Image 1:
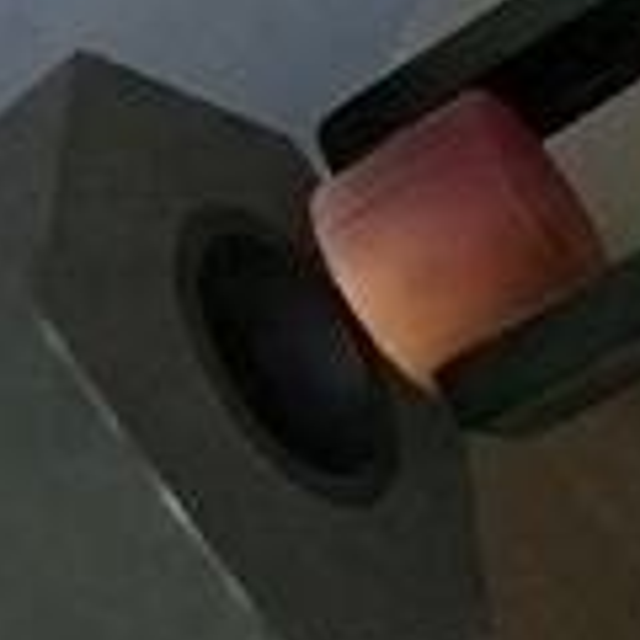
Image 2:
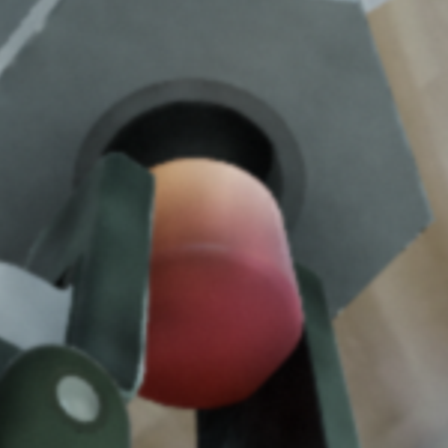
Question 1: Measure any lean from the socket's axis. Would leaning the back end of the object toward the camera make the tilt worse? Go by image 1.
No

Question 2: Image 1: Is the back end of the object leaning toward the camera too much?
No
